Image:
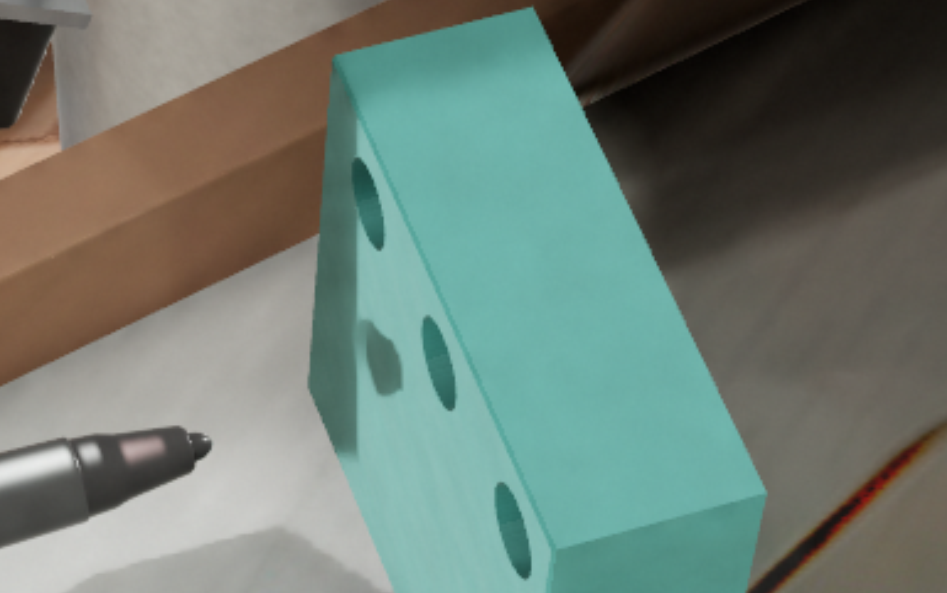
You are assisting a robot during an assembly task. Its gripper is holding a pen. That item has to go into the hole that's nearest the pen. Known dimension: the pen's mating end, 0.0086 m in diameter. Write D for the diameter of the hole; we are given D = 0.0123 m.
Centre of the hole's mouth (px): (438,363)
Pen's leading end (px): (212,441)
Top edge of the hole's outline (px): (426,315)
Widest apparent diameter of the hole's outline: 99 px
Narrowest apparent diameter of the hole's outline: 25 px
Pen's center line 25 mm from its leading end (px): (16,495)
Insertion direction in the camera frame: [0.95, -0.24, 0.22]
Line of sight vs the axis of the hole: 76 degrees
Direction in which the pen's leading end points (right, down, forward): [0.95, -0.25, 0.19]
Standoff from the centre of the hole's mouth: 30.7 mm
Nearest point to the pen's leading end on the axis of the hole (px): (204,424)
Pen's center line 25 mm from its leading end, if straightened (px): (16,492)
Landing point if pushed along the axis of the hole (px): (446,380)
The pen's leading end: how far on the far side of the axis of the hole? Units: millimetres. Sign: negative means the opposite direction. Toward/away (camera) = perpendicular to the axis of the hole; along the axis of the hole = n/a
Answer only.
-1.6
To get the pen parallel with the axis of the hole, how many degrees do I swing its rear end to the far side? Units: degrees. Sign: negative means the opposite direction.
-2
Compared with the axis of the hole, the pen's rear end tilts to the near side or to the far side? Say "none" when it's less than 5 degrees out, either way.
none
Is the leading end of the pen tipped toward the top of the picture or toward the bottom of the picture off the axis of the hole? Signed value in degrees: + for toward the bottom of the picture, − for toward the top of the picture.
-1
